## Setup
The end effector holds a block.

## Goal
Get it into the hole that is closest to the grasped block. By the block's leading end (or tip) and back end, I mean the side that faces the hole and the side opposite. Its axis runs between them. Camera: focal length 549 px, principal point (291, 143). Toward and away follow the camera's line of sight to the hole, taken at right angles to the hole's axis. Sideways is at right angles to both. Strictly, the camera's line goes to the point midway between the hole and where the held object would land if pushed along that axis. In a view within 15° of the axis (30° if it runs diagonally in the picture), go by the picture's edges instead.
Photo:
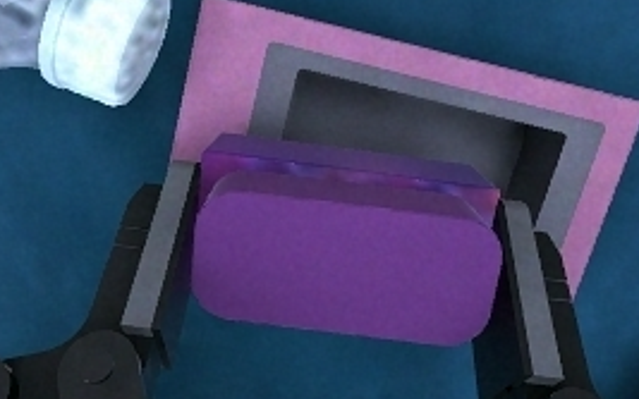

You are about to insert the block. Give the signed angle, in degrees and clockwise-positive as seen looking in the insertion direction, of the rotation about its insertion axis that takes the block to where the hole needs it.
+6°
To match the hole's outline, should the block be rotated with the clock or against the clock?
with
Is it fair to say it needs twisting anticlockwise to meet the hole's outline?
No
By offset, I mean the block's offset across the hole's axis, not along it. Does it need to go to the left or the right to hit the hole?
right
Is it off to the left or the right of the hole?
left
